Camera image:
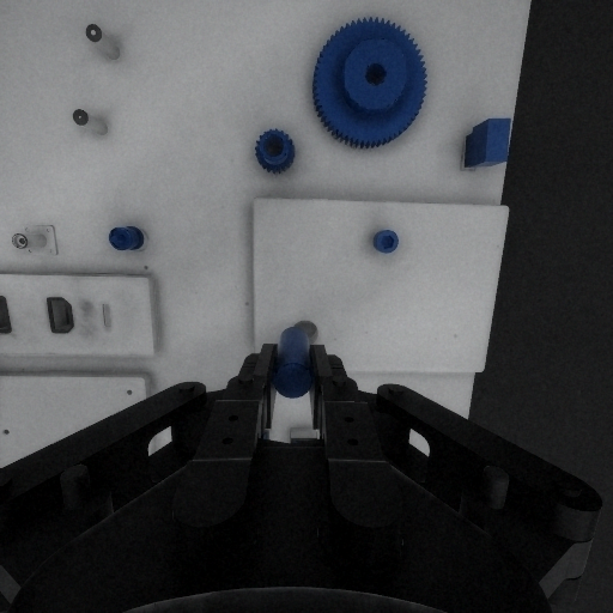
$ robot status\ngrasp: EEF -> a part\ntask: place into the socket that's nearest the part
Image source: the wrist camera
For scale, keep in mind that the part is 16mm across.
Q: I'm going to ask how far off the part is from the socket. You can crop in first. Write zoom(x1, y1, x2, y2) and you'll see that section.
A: zoom(240, 280, 360, 400)
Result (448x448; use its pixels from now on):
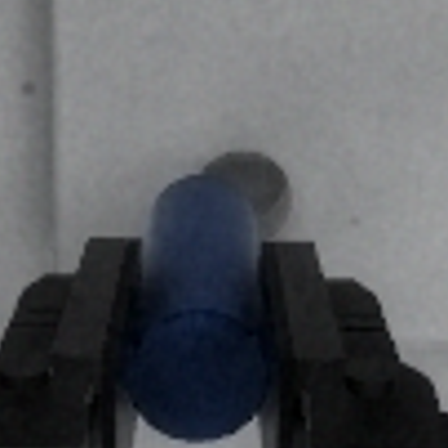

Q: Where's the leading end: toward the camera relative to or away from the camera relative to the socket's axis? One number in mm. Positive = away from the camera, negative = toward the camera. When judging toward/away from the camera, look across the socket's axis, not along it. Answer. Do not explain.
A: -3.5

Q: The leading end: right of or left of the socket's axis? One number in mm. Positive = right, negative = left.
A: -6.6
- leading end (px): x=202, y=224
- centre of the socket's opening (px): x=242, y=199
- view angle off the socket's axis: 18 deg
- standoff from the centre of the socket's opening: 22.2 mm
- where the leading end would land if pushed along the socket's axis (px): x=202, y=181
